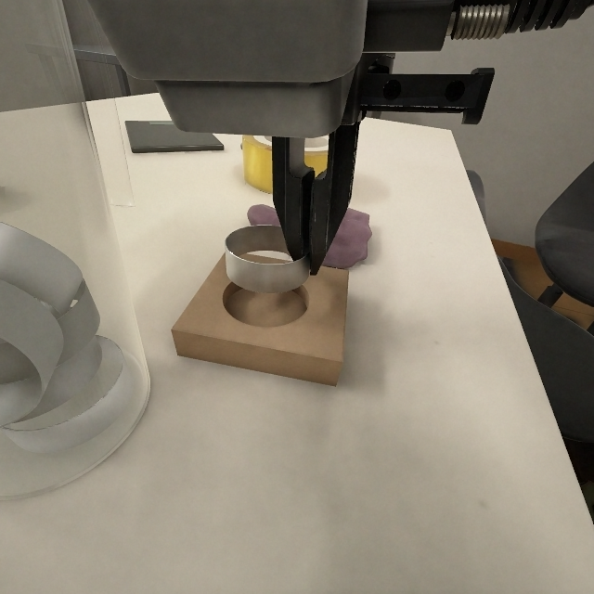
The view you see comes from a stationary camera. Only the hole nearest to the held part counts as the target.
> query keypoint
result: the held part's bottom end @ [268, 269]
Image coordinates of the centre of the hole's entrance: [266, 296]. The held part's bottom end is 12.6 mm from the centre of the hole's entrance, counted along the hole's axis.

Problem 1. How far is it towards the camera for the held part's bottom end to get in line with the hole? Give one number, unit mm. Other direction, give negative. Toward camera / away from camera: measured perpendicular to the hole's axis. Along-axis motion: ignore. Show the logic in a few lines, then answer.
Lower end at [268, 269], hole at [266, 296]
Gap along the axis ≈ 12.6 mm
Pushed straight in, it lands at [267, 286]
Its miss has a component of 9.6 px further from the camera
Scale that way ≈ 1.06 px/mm
Offset = 9.6 / 1.06 = 9.1 mm
Answer: 9.1
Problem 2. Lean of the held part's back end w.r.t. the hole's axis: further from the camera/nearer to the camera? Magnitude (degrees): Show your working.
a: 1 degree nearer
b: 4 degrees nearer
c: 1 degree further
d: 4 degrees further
If it were straight, the held part would be seen about 55° from end-on
It's seen about 59° from end-on
Its back end leans 59 - 55 = 4° further from the camera, so its lower end points nearer to the camera
Answer: d
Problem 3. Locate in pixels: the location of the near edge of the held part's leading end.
[267, 293]
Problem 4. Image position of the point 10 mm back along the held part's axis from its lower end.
[268, 254]
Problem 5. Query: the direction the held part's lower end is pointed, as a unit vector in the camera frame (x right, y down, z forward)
[-0.08, 0.80, 0.59]
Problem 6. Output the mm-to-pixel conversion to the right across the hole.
1.7
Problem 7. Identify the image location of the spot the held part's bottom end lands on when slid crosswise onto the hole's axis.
[267, 278]
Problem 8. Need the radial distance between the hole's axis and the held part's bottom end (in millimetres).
9.1
